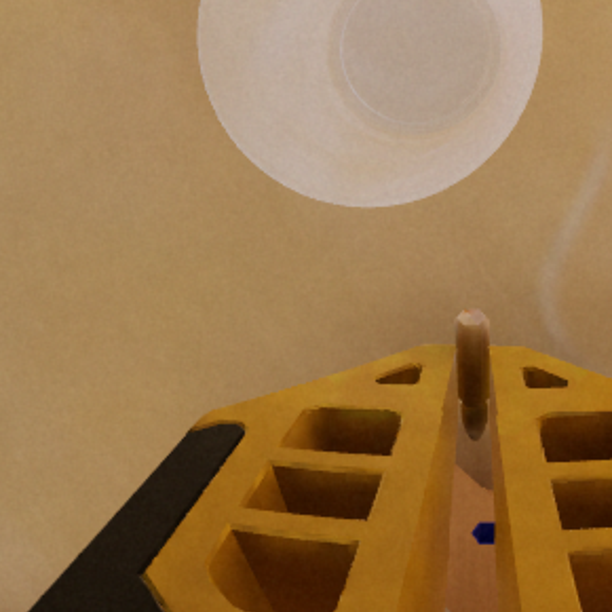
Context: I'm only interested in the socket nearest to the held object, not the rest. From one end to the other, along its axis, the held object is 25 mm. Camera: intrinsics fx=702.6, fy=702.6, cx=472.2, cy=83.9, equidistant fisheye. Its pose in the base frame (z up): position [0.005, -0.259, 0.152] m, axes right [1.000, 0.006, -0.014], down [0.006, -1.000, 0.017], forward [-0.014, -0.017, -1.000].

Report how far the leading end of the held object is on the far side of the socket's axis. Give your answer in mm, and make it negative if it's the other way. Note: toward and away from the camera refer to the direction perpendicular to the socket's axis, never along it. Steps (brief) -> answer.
Leading end at (475, 436), socket at (487, 533)
Gap along the axis ≈ 34.2 mm
Pushed straight in, it lands at (474, 546)
Its miss has a component of 13.8 px to the near side
Scale that way ≈ 4.37 px/mm
Offset = 13.8 / 4.37 = 3.2 mm
So: -3.2

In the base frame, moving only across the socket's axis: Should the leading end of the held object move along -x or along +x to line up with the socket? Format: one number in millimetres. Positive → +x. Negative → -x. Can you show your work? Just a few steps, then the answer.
Move right ≈ 2.2 mm, along [1.00, 0.00, 0.01]
Move to the far side ≈ 3.2 mm, along [0.01, 0.37, -0.93]
x: 2.2 × 1.0 + 3.2 × 0.01 = 2.2 mm
So: 2.2

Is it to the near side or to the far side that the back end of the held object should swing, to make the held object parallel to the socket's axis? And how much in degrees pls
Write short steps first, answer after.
Leading end at (475, 436)
20 mm back along its center line: (472, 345)
If it were straight, that would be at (475, 343)
The difference has a component of 2.0 px to the near side
At about 5.12 px/mm, that's 2.0 / 5.12 = 0.4 mm
Its back end leans asin(0.4 / 20) = 1° that way, so its leading end points to the far side
So: far side, 1°

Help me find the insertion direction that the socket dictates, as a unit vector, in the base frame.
[0.00, -0.93, -0.37]

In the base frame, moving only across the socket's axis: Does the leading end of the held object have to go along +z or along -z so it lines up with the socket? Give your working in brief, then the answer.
Move right ≈ 2.2 mm, along [1.00, 0.00, 0.01]
Move to the far side ≈ 3.2 mm, along [0.01, 0.37, -0.93]
z: 2.2 × 0.01 + 3.2 × -0.93 = -3.0 mm
So: -z

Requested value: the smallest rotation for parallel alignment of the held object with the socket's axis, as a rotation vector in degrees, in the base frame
[-1, 0, -1]

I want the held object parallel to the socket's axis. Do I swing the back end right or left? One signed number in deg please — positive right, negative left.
1

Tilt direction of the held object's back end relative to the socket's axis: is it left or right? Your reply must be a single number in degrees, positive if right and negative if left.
-1

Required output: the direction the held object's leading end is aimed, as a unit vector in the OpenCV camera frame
[0.02, 0.92, 0.40]

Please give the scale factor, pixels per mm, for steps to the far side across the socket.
4.3

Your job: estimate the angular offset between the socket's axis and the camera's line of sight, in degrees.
31°
